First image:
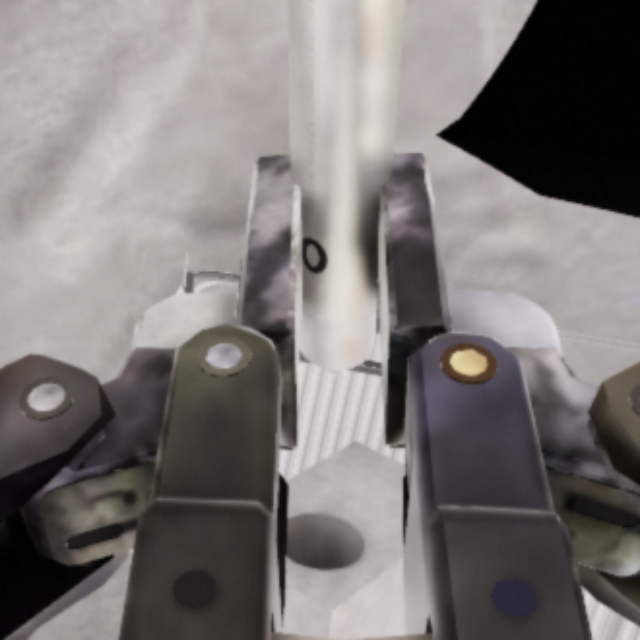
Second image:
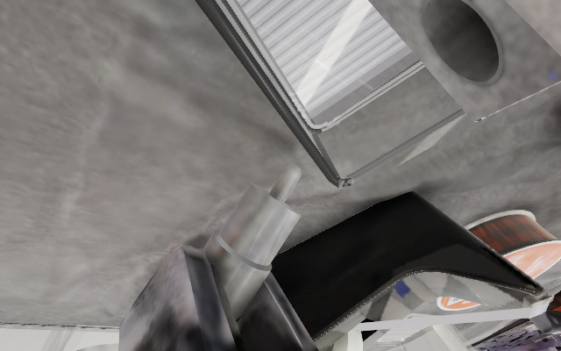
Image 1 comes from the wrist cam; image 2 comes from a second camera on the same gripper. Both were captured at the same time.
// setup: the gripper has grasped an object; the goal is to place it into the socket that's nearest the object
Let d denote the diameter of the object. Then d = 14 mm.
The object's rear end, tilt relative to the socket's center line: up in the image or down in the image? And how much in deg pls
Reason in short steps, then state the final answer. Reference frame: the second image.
Leading end at (297, 165)
20 mm back along its center line: (244, 247)
If it were straight, that would be at (228, 216)
The difference has a component of 32.2 px down in the image
At about 4.58 px/mm, that's 32.2 / 4.58 = 7.0 mm
Its rear end leans asin(7.0 / 20) = 20° that way, so its leading end points up in the image
So: 20° down
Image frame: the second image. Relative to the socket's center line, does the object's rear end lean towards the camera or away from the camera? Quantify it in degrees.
18° towards
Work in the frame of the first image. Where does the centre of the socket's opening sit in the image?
(319, 540)
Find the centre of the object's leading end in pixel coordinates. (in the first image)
(335, 370)
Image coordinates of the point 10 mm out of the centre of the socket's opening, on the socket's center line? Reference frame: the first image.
(324, 494)
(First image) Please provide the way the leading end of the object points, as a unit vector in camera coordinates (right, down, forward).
[0.07, 0.68, 0.73]
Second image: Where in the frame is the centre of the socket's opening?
(457, 41)
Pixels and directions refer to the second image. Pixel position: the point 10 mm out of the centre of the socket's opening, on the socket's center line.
(404, 81)
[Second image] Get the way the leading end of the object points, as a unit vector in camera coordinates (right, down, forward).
[0.54, -0.84, 0.03]
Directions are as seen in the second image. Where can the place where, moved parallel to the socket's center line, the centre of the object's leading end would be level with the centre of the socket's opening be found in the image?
(460, 45)
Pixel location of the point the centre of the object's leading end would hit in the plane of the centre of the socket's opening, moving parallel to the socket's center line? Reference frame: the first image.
(316, 542)
